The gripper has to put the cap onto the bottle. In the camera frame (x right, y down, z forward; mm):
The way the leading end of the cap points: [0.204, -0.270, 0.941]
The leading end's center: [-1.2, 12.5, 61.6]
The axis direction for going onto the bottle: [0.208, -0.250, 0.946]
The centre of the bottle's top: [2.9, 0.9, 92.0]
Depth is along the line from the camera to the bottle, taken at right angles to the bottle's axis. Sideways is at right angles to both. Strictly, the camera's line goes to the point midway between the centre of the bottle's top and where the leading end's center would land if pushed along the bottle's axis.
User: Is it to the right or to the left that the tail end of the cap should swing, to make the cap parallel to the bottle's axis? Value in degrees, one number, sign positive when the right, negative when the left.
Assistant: -0.7
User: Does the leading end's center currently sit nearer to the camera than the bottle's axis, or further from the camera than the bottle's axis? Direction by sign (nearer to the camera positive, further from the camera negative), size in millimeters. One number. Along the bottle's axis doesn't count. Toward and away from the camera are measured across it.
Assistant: -1.7
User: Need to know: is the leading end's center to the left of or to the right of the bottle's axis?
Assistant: right
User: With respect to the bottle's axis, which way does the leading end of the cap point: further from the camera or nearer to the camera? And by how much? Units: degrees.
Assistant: 0.9° nearer
